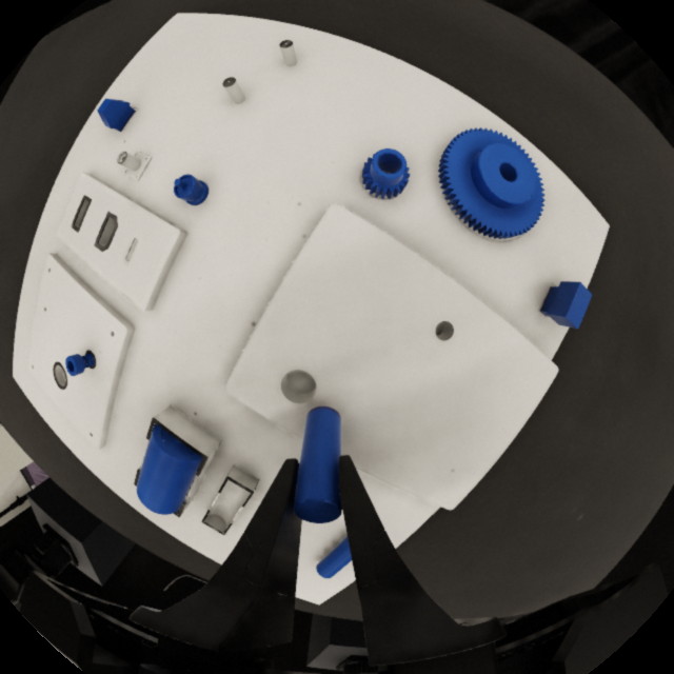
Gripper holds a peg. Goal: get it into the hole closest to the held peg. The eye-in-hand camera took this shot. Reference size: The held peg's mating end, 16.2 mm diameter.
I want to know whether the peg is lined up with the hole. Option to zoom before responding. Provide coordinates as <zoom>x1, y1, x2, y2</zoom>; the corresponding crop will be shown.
<zoom>180, 320, 430, 570</zoom>
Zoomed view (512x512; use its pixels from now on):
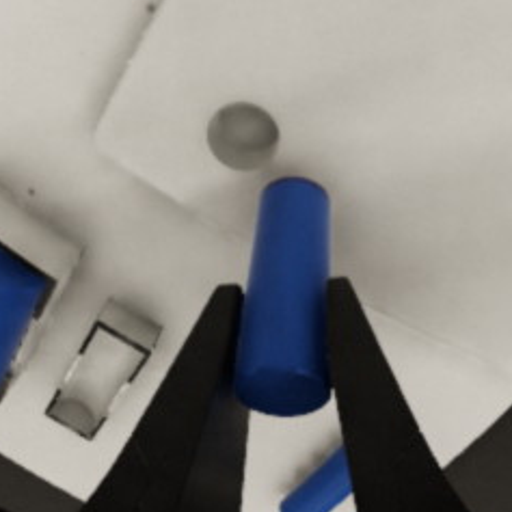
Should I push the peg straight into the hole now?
Not yet. Swing the peg's tail end 6° to the left and 14° nearer to the camera, pivoting on its leading end. Shift the peg 16 mm to the left and 9 mm nearer to the camera. Then push it straight in.
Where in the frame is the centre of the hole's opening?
(242, 137)
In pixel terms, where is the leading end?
(294, 203)
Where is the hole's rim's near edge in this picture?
(252, 104)
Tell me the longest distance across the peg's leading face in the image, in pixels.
72 px
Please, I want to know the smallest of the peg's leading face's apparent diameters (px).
54 px
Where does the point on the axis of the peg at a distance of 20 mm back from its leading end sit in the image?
(290, 267)
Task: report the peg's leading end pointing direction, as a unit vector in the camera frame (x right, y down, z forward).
[0.01, -0.40, 0.91]
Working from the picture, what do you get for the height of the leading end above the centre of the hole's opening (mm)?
7 mm
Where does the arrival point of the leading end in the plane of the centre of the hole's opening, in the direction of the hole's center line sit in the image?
(297, 190)
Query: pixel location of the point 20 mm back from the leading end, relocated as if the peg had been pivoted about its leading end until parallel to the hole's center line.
(286, 246)
